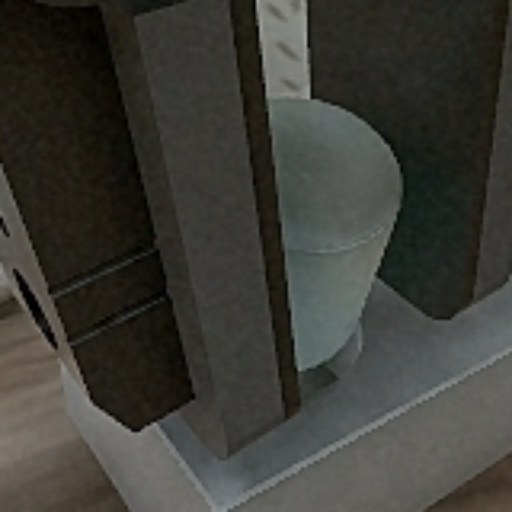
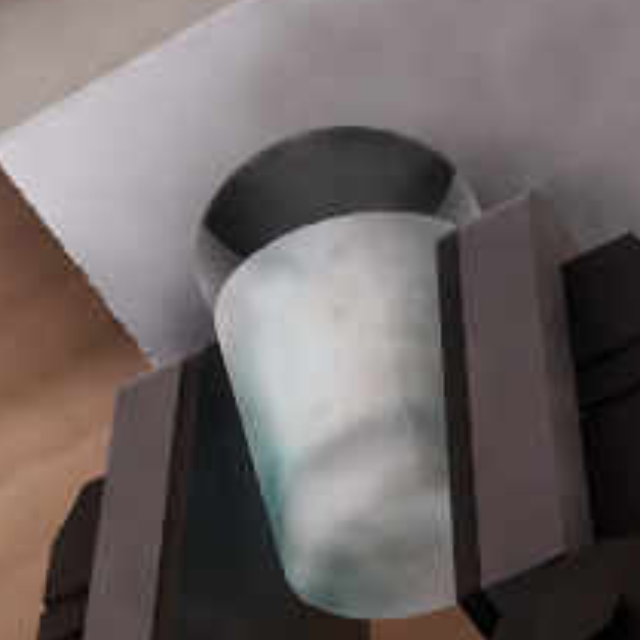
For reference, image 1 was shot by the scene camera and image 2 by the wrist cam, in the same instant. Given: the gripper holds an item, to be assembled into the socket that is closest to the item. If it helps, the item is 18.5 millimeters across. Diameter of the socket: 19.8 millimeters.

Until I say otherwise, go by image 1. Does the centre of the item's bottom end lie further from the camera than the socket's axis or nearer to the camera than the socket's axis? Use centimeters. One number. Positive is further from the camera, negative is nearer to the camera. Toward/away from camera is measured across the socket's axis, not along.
0.00
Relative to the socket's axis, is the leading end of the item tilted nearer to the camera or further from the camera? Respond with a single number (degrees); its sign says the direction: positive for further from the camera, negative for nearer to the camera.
+20
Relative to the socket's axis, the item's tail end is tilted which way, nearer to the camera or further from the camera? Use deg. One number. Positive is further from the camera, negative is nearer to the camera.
-20
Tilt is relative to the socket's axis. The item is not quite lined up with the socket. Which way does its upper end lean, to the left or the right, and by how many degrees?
To the right, 7°
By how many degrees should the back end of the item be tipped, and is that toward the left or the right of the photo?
7°, toward the left.
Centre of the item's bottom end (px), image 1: [272, 289]
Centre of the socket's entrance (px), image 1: [269, 329]
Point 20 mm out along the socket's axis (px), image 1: [277, 164]
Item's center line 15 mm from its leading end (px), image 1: [298, 202]
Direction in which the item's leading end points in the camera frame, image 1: [-0.26, 0.53, 0.81]
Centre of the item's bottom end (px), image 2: [351, 296]
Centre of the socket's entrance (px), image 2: [340, 251]
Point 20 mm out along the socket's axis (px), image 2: [376, 428]
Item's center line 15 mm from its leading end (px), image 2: [398, 489]
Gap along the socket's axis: 0.55 cm
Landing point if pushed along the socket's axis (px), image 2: [341, 251]
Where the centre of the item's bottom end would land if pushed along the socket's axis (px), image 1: [270, 329]
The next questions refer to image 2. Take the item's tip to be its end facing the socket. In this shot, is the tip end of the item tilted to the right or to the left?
It's tilted to the left.
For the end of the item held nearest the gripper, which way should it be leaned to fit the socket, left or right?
left
